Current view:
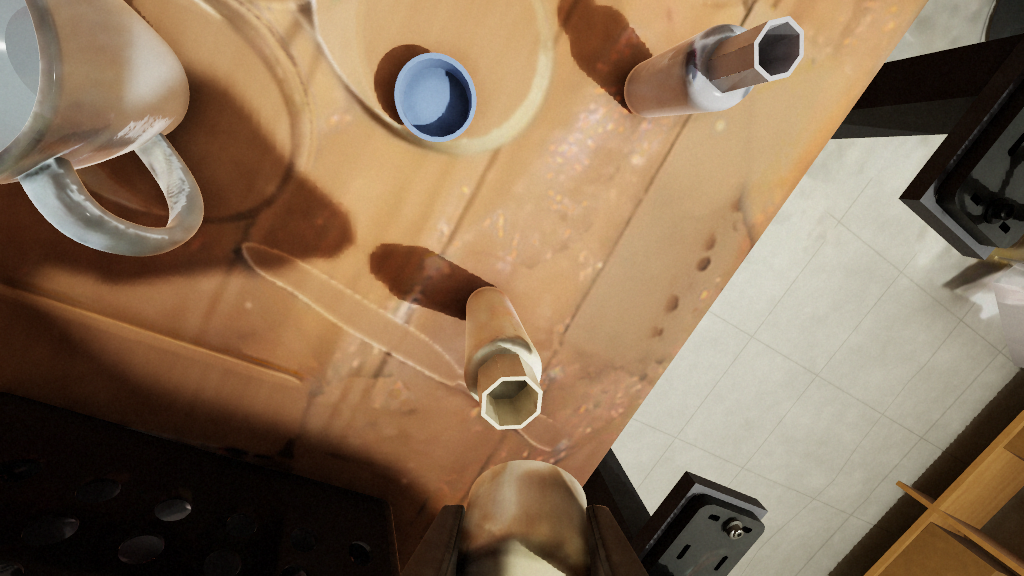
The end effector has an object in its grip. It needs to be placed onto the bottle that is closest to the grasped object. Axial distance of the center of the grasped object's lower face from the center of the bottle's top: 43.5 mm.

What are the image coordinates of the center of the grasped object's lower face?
[527, 500]
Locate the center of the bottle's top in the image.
[511, 403]
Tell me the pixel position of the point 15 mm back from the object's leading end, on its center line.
[523, 565]
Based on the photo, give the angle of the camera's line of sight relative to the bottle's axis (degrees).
36°
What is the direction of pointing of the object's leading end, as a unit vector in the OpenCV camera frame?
[0.08, -0.37, 0.93]
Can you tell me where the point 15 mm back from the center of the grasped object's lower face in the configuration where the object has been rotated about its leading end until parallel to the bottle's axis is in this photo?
[542, 561]
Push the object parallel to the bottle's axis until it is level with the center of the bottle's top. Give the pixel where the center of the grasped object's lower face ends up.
[501, 395]
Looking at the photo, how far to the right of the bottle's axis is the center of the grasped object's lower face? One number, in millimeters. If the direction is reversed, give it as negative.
-2.9
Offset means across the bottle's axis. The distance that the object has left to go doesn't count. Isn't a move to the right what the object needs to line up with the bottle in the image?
Yes
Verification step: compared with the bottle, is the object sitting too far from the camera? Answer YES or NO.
NO
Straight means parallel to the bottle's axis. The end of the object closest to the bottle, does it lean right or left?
It leans right.
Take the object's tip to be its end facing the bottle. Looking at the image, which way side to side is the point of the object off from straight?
Right
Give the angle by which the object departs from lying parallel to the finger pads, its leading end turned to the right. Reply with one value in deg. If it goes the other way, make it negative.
3
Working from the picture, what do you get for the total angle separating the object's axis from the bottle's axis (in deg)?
15°
